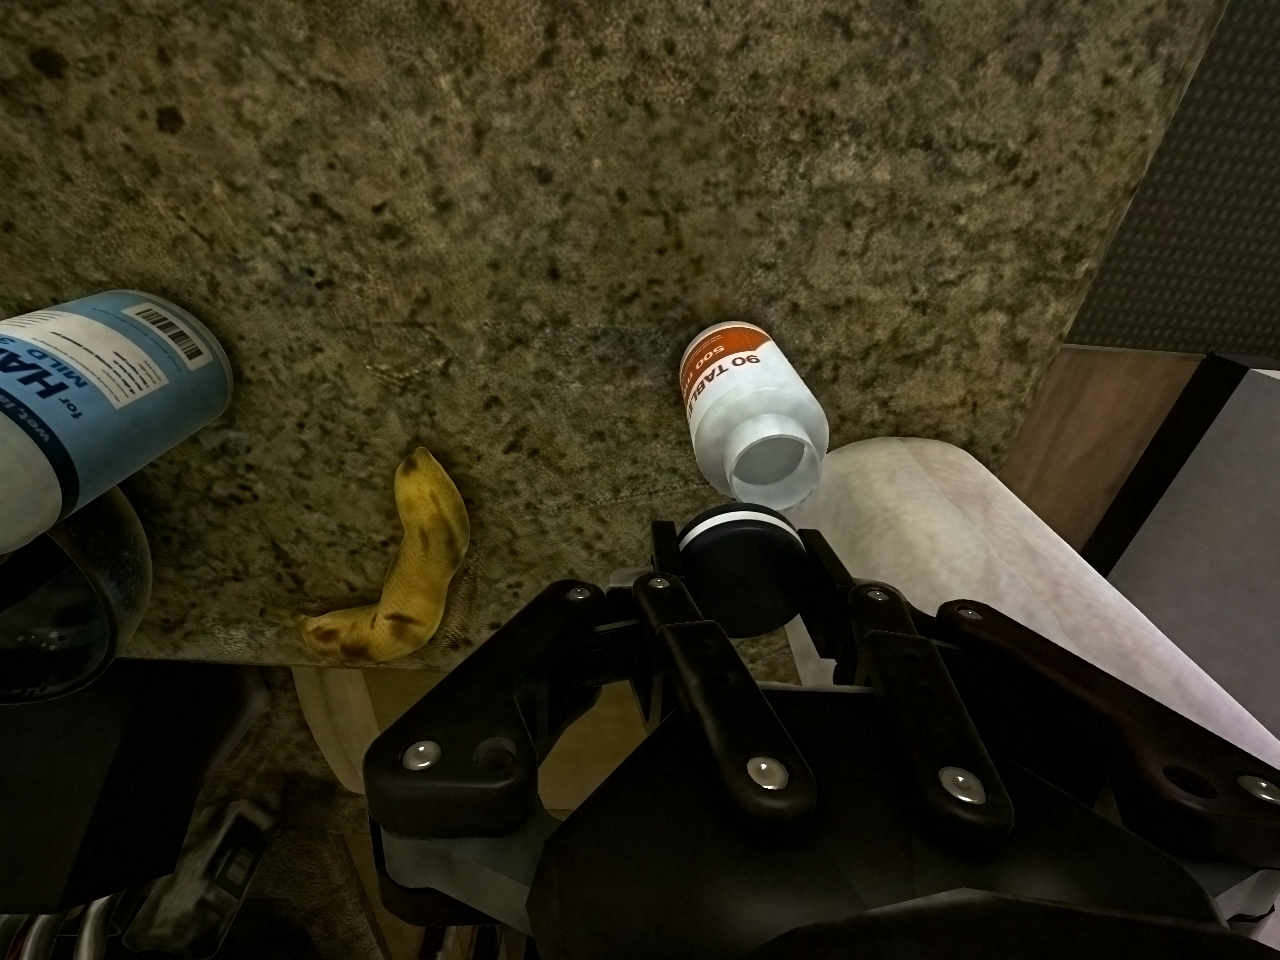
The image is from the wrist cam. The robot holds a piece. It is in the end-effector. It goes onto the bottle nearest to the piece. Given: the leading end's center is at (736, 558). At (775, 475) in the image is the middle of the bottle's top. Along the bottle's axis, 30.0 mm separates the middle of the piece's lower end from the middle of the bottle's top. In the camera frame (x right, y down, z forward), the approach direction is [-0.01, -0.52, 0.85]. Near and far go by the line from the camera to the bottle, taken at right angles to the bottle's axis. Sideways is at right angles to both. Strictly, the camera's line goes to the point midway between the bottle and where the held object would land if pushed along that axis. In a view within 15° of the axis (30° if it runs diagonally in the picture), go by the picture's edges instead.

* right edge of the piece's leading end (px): (800, 538)
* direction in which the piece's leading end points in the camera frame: [0.01, -0.46, 0.89]
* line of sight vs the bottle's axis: 34.0°
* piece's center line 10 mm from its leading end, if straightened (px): (741, 580)
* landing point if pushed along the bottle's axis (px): (722, 503)

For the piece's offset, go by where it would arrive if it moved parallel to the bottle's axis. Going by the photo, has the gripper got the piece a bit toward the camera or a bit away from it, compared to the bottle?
A bit away from the camera, 4.1 mm.

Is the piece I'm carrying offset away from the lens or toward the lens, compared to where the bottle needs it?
It's offset away from the lens.

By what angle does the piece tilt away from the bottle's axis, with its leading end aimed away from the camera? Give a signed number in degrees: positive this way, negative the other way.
4.2

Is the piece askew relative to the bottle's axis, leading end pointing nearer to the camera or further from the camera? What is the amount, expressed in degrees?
4.2° further
